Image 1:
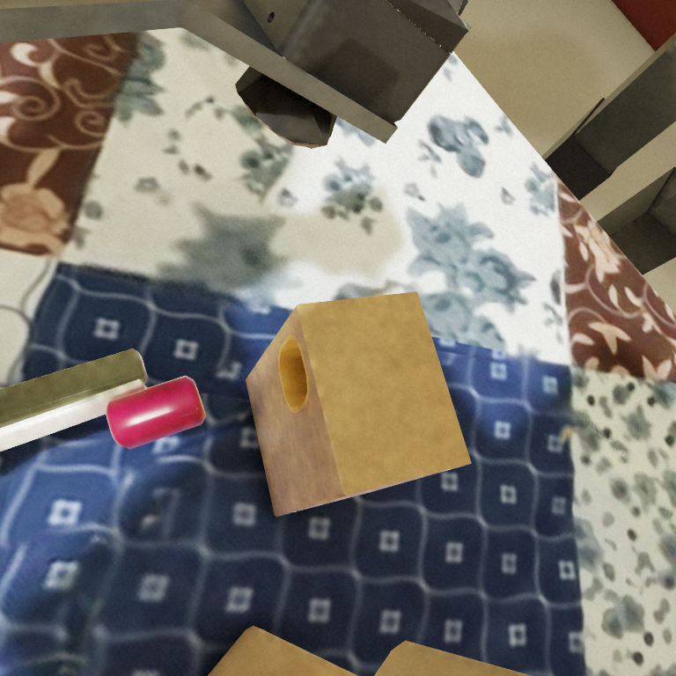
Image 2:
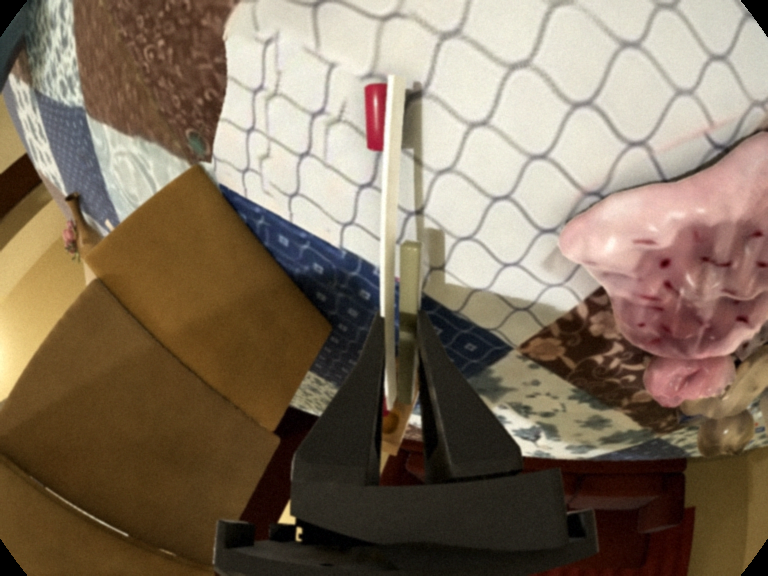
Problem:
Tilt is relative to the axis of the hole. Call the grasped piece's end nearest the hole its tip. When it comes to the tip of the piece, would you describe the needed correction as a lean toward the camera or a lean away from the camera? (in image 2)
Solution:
Away
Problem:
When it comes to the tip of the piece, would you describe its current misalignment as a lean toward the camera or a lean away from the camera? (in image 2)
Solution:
Toward
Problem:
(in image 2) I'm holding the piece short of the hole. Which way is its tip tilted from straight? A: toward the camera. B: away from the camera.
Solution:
A
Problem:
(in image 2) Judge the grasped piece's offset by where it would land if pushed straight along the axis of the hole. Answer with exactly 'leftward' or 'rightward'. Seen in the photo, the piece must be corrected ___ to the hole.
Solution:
rightward
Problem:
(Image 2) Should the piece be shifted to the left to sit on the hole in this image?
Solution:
No
